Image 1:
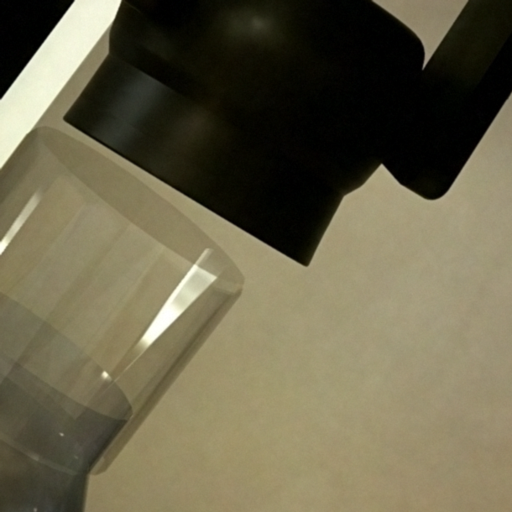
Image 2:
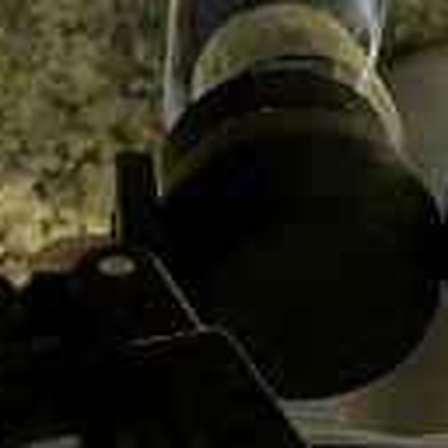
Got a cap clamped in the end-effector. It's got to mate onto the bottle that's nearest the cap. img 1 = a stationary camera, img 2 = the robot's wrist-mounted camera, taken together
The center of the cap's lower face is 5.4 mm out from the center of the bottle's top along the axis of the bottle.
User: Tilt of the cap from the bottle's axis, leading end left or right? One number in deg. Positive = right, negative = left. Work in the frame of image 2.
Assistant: 0

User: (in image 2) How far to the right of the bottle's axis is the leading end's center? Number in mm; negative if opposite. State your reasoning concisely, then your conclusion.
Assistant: Leading end at (275, 169), bottle at (298, 155)
Gap along the axis ≈ 5.4 mm
Pushed straight on, it lands at (273, 158)
Its miss has a component of 25.8 px left
Scale that way ≈ 4.78 px/mm
Offset = 25.8 / 4.78 = 5.4 mm
Answer: -5.4

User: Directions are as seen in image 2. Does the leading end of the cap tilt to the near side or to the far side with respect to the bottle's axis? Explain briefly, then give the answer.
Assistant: Leading end at (275, 169)
30 mm back along its center line: (297, 265)
If it were straight, that would be at (291, 242)
The difference has a component of 24.8 px to the far side
At about 4.97 px/mm, that's 24.8 / 4.97 = 5.0 mm
Its tail end leans asin(5.0 / 30) = 10° that way, so its leading end points to the near side
Answer: Near side

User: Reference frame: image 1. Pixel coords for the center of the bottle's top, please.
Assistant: (141, 204)

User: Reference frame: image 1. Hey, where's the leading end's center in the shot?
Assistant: (185, 193)

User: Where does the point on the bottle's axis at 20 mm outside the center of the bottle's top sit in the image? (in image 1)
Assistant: (214, 108)

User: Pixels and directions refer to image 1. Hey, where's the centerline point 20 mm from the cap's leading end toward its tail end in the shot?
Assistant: (247, 91)

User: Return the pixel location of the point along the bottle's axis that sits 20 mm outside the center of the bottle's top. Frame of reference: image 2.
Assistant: (311, 199)

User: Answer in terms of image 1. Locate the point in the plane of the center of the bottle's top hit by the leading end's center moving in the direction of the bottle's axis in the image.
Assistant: (165, 219)
